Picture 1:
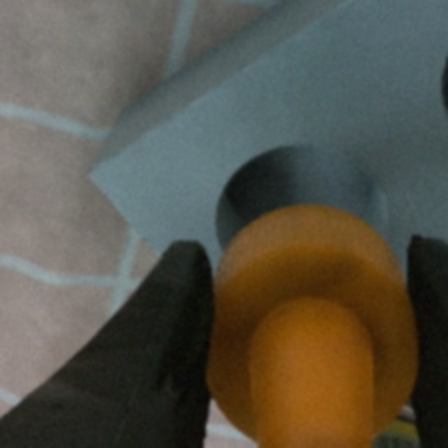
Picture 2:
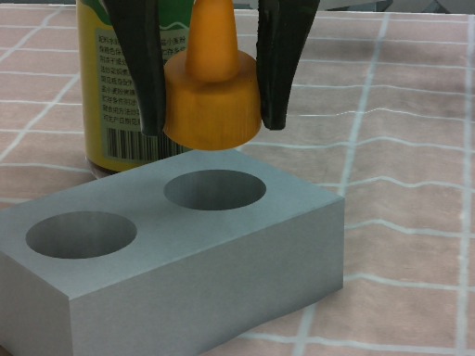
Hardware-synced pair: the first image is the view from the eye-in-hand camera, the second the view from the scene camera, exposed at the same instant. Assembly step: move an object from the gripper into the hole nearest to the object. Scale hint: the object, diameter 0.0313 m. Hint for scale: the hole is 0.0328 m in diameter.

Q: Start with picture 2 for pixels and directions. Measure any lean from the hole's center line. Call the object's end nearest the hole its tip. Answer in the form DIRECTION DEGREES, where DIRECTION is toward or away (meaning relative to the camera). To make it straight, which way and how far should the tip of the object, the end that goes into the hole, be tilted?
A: toward 13

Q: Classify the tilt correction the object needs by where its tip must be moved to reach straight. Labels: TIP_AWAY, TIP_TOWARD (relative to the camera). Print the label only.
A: TIP_TOWARD
